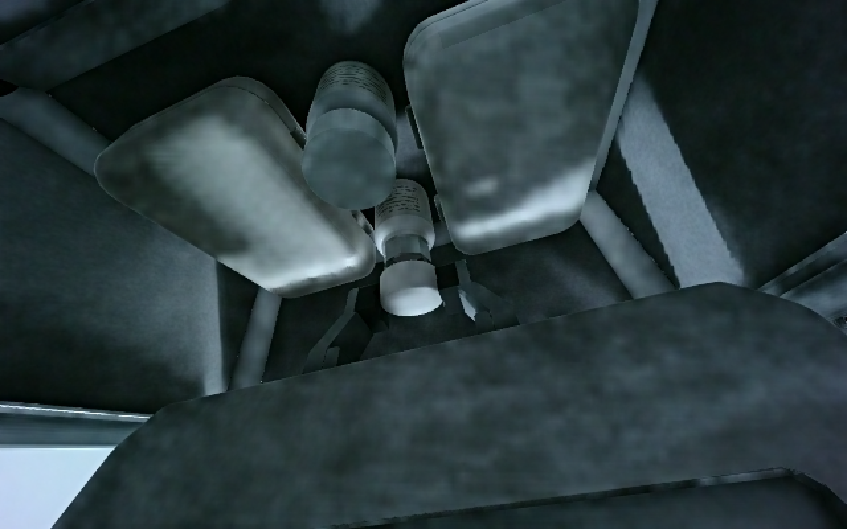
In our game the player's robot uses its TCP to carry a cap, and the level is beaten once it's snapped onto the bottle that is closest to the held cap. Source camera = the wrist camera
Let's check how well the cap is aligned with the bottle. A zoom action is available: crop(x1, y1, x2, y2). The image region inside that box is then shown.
crop(310, 200, 450, 340)
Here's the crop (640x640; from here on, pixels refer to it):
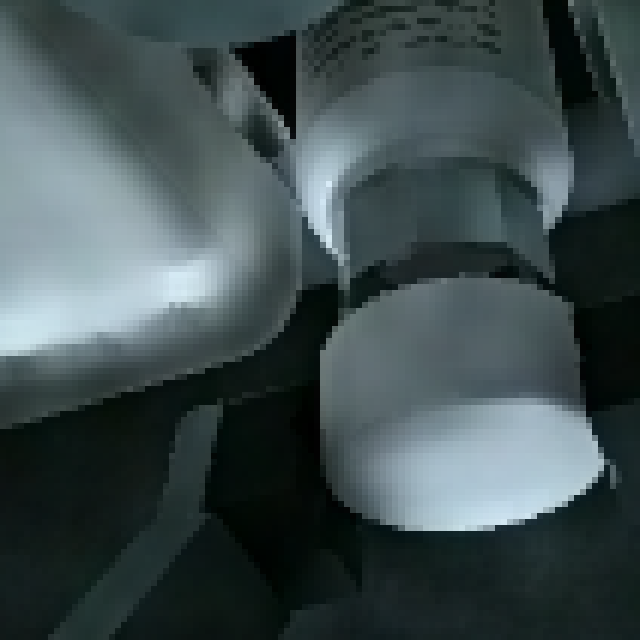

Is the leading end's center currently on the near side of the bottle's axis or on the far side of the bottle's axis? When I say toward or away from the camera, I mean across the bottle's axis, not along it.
far side
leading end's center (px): [457, 356]
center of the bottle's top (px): [447, 307]
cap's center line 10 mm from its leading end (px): [465, 436]
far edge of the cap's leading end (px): [463, 423]
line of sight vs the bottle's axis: 53°
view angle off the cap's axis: 57°
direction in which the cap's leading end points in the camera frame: [-0.12, -0.80, 0.58]
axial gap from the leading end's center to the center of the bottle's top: 5 mm
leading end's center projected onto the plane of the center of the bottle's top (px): [453, 316]
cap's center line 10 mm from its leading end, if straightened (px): [465, 435]
